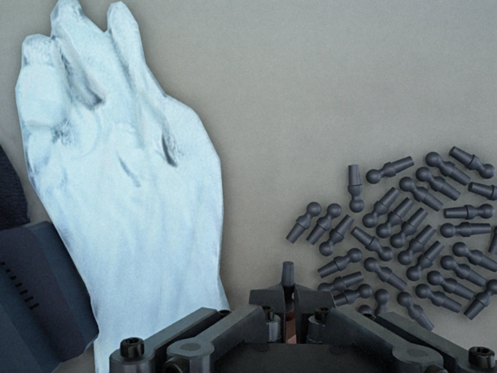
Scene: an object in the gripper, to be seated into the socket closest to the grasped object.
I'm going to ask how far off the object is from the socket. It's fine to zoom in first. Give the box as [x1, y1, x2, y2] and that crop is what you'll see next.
[230, 260, 330, 360]
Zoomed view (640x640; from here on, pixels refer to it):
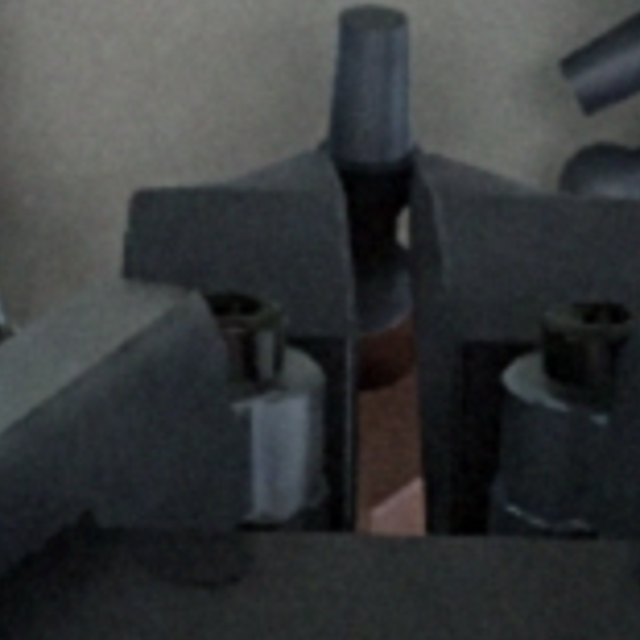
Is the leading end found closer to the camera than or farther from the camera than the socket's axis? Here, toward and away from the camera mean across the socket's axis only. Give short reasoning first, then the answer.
Leading end at (364, 329), socket at (357, 350)
Gap along the axis ≈ 0.3 mm
Pushed straight in, it lands at (364, 332)
Its miss has a component of 18.8 px farther from the camera
Scale that way ≈ 9.74 px/mm
Offset = 18.8 / 9.74 = 1.9 mm
=> Farther
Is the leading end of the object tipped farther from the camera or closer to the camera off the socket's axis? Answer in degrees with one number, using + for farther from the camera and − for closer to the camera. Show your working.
Leading end at (364, 329)
20 mm back along its center line: (372, 59)
If it were straight, that would be at (375, 96)
The difference has a component of 44.1 px farther from the camera
At about 8.97 px/mm, that's 44.1 / 8.97 = 4.9 mm
Its rear end leans asin(4.9 / 20) = 14° that way, so its leading end points closer to the camera
=> -14
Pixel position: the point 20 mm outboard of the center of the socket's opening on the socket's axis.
(368, 116)
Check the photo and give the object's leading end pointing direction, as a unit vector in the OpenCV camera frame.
[-0.01, 0.97, 0.23]
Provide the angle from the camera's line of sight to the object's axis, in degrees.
63 degrees
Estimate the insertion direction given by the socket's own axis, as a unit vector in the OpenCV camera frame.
[0.00, 0.89, 0.46]
